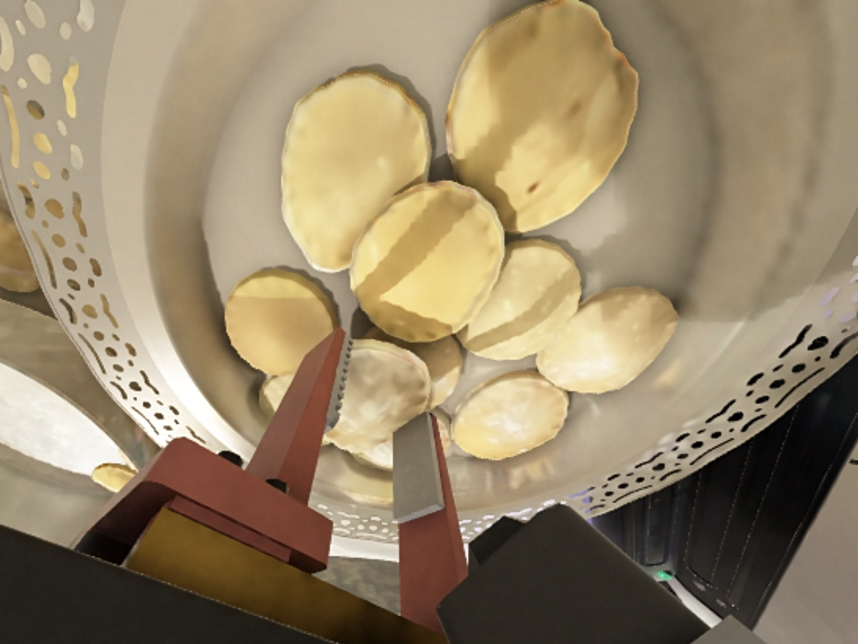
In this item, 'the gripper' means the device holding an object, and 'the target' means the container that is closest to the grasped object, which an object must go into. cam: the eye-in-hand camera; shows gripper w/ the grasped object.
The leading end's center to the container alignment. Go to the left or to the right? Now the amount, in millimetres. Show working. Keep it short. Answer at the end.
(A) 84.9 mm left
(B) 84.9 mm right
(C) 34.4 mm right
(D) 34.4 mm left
Leading end at (364, 400), container at (441, 321)
Gap along the axis ≈ 6.5 mm
Pushed straight in, it lands at (364, 391)
Its miss has a component of 85.6 px to the left
Scale that way ≈ 2.49 px/mm
Offset = 85.6 / 2.49 = 34.4 mm
So: C

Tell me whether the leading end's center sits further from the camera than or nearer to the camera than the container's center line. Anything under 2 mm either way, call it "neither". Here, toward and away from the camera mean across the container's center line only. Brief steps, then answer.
Leading end at (364, 400), container at (441, 321)
Gap along the axis ≈ 6.5 mm
Pushed straight in, it lands at (364, 391)
Its miss has a component of 56.5 px further from the camera
Scale that way ≈ 2.13 px/mm
Offset = 56.5 / 2.13 = 26.5 mm
So: Further

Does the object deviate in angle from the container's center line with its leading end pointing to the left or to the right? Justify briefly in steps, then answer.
Leading end at (364, 400)
10 mm back along its center line: (365, 415)
If it were straight, that would be at (363, 415)
The difference has a component of 2.2 px to the right
At about 2.52 px/mm, that's 2.2 / 2.52 = 0.9 mm
Its rear end leans asin(0.9 / 10) = 5° that way, so its leading end points to the left
So: Left
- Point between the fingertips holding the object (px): (374, 389)
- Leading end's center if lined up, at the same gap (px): (444, 329)
